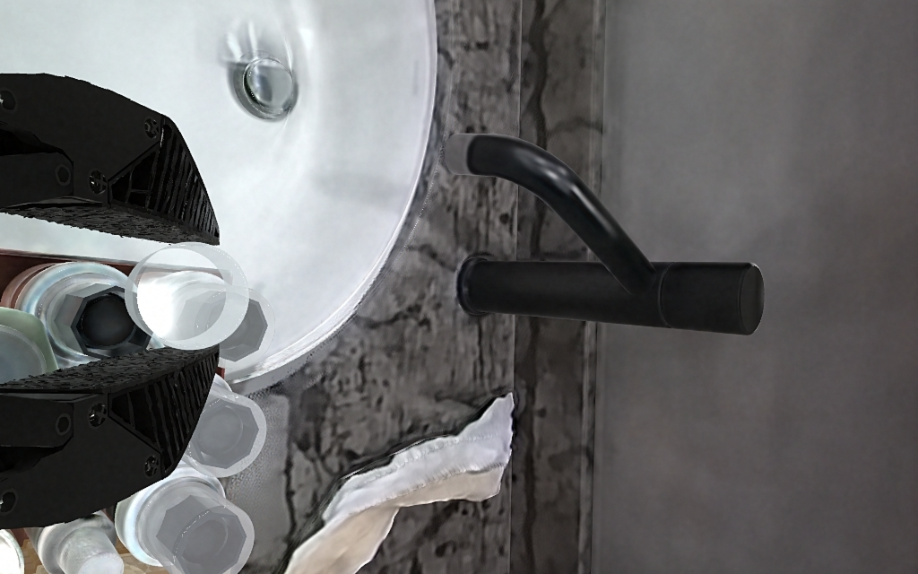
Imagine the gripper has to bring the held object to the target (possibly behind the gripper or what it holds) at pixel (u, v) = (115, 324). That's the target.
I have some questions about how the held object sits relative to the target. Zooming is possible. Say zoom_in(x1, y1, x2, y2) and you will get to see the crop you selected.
zoom_in(30, 160, 290, 420)
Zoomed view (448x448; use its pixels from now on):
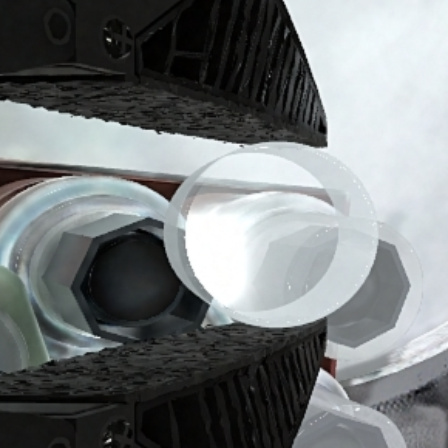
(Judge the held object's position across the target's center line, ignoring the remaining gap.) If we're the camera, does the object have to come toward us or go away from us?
toward us
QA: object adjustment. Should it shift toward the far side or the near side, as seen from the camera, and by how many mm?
Near side, 12.7 mm
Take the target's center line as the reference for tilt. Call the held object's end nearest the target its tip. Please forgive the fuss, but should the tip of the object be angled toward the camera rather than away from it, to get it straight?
Yes
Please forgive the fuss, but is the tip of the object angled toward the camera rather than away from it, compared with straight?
No
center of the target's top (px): (148, 284)
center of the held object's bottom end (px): (254, 232)
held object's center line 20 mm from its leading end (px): (269, 233)
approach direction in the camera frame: [-0.70, -0.04, 0.72]
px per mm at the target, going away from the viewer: 5.7
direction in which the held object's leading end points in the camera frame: [-0.54, 0.00, 0.84]
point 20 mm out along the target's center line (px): (180, 293)
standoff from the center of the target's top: 11.3 mm
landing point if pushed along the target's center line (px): (234, 229)
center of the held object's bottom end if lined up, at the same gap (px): (165, 289)
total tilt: 12°
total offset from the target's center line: 18.8 mm
